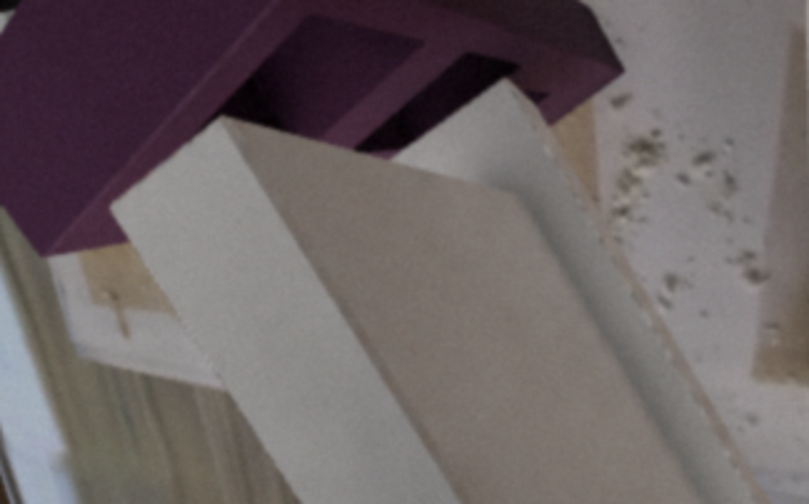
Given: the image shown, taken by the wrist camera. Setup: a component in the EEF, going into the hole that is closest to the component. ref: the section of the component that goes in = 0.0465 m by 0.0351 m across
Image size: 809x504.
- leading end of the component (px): (461,132)
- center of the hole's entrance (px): (438,107)
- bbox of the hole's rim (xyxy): [347, 51, 523, 153]
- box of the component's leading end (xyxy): [377, 75, 534, 178]
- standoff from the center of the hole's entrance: 9.9 mm
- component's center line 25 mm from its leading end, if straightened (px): (503,201)
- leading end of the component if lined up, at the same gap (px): (456,135)
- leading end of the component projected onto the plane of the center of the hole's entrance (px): (444,104)
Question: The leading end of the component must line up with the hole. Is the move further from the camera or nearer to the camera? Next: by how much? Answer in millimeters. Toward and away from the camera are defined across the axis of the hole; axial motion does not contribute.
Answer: Hard to tell from this view: somewhere between 7.0 mm nearer and 4.0 mm further. A closer look or another angle would help.
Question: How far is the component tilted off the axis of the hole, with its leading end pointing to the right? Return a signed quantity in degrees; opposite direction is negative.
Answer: 0
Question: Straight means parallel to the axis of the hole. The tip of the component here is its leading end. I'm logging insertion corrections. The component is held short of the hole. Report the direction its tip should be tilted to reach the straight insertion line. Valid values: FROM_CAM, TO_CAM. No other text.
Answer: TO_CAM
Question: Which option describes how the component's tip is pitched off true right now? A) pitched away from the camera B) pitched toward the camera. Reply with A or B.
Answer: A
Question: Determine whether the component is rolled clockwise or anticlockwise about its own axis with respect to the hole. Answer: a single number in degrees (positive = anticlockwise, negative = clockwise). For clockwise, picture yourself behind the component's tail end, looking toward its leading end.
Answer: -12
